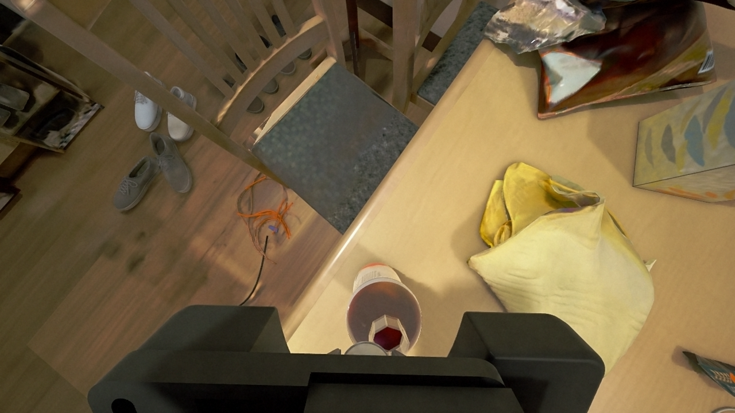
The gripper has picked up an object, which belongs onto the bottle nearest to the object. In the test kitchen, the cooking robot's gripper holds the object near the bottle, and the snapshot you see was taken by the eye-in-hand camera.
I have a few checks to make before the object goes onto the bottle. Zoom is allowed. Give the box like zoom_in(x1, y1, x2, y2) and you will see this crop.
zoom_in(300, 283, 430, 413)
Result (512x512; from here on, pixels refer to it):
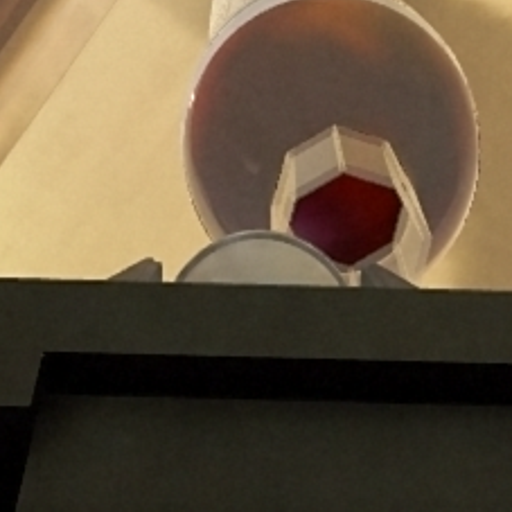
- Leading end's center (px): (259, 343)
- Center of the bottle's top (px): (351, 246)
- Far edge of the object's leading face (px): (267, 464)
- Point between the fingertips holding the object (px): (253, 288)
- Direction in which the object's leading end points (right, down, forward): [0.00, 0.25, 0.97]
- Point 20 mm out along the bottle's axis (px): (363, 308)
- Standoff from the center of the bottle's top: 6 mm
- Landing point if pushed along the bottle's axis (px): (260, 324)
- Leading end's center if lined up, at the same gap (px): (354, 262)

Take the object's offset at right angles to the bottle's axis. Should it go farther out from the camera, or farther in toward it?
Farther in toward the camera, 10 mm.

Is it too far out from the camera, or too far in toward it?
Too far out from the camera, 10 mm.

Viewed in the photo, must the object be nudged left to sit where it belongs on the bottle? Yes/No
No

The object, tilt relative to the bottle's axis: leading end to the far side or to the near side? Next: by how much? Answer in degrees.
7.0° to the far side

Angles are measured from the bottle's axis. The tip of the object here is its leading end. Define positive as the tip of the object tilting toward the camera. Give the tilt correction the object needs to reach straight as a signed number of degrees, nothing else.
7.0
